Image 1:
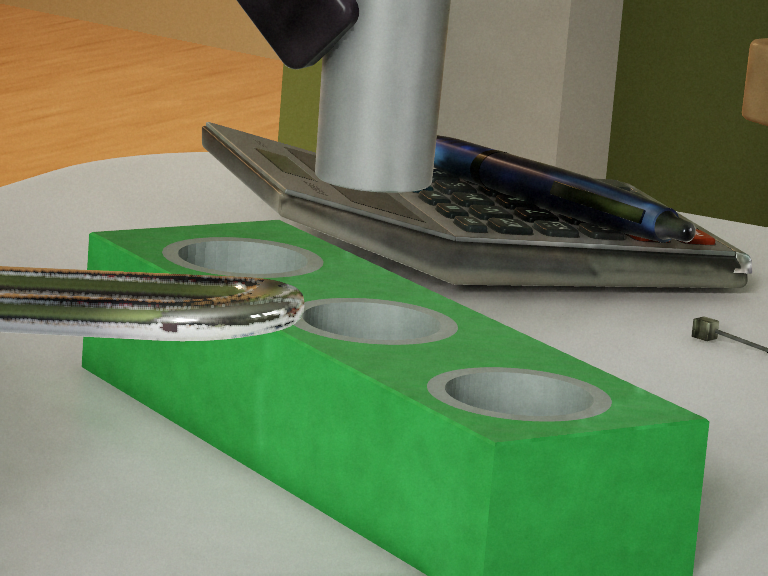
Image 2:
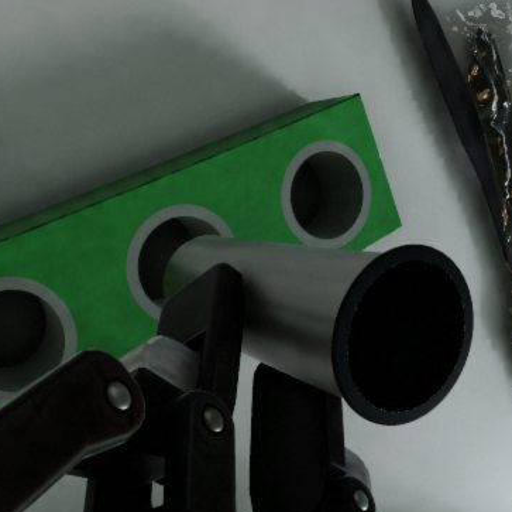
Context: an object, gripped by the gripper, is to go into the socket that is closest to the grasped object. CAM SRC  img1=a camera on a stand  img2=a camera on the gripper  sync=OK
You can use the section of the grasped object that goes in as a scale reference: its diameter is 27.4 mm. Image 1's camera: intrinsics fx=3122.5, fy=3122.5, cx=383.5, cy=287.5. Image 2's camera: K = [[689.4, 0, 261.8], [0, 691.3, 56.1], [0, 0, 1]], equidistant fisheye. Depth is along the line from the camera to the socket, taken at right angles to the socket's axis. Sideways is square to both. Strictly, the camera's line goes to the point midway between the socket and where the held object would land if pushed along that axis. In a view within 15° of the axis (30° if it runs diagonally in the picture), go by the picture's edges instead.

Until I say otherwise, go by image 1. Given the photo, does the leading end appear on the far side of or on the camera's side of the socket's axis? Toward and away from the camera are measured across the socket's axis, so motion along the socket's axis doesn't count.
far side
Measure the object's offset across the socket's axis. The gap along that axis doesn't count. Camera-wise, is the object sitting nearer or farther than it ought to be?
farther
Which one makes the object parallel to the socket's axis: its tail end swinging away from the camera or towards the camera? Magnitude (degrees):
0 degrees
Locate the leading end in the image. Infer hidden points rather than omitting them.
(373, 179)
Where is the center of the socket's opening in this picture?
(371, 320)
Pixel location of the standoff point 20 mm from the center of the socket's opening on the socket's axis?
(378, 235)
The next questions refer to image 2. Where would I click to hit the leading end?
(207, 282)
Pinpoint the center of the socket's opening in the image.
(184, 265)
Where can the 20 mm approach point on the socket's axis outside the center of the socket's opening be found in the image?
(211, 273)
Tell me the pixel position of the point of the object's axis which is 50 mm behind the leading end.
(309, 311)
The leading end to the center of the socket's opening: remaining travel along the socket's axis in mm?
31.4 mm
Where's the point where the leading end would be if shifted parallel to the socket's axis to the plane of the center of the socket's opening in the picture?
(165, 269)
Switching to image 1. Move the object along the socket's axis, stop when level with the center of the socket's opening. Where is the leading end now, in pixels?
(362, 312)
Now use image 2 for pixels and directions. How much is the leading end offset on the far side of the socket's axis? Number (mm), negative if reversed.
-6.1
